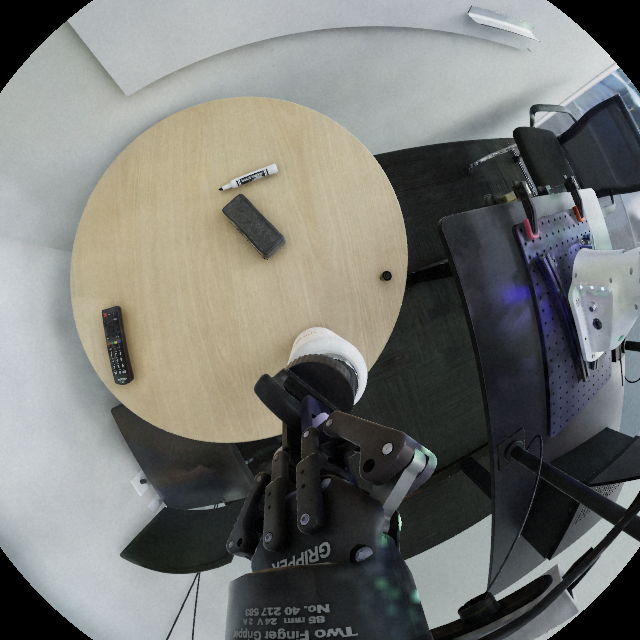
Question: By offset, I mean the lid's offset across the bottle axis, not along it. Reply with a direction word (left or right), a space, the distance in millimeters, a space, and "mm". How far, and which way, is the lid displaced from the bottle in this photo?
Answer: left 13.1 mm
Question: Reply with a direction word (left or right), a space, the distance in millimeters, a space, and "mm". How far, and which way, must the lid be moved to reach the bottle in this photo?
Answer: right 13.1 mm
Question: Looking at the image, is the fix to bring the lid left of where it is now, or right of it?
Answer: The fix is to bring it right.
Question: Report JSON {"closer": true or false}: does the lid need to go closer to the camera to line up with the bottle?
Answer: {"closer": false}
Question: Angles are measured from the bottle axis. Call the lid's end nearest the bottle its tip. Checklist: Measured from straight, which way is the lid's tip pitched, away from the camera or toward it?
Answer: The tip is pitched 7° toward the camera.
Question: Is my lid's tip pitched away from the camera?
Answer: No.
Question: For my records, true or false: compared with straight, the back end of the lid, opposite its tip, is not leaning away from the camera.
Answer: False
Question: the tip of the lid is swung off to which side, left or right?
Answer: right
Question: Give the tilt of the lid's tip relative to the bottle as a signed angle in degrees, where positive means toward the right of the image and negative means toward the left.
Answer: +11°
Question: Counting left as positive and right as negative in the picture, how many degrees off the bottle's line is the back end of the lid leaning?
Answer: 11°
